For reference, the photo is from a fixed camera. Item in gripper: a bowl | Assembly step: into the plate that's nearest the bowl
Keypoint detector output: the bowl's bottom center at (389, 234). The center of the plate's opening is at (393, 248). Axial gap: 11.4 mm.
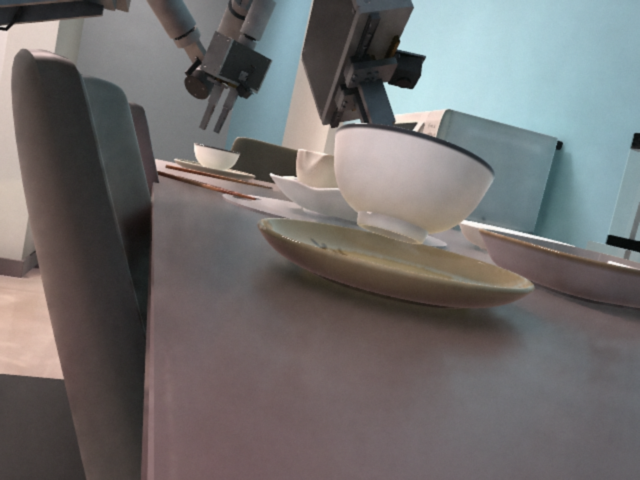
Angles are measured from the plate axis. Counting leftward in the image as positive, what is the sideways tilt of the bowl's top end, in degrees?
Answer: -4°

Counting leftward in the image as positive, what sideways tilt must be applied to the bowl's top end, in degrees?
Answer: 4°

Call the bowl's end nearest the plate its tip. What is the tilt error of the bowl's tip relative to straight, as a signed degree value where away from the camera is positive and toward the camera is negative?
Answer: -11°

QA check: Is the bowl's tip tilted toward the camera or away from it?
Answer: The tip is tilted 11° toward the camera.

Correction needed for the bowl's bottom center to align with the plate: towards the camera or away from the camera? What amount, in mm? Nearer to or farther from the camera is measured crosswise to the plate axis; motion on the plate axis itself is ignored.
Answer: Can't tell exactly from this view: somewhere between 3.0 mm away and 32.0 mm away. I'd look again from closer, or from another side.

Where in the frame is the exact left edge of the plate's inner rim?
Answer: (266, 219)

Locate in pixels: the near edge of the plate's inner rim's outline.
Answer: (390, 266)

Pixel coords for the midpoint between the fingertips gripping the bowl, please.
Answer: (401, 190)

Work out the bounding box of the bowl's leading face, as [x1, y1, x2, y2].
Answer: [356, 223, 422, 244]

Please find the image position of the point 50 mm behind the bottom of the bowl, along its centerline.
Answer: (410, 167)

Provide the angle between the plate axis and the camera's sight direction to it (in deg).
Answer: 84 degrees

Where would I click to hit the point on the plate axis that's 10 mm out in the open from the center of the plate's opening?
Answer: (396, 235)

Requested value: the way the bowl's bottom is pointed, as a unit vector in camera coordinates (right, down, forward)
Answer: [-0.30, 0.95, -0.07]

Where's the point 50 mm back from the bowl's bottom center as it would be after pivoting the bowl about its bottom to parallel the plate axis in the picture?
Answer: (405, 164)

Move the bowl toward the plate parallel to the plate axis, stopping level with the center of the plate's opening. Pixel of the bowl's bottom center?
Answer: (385, 249)
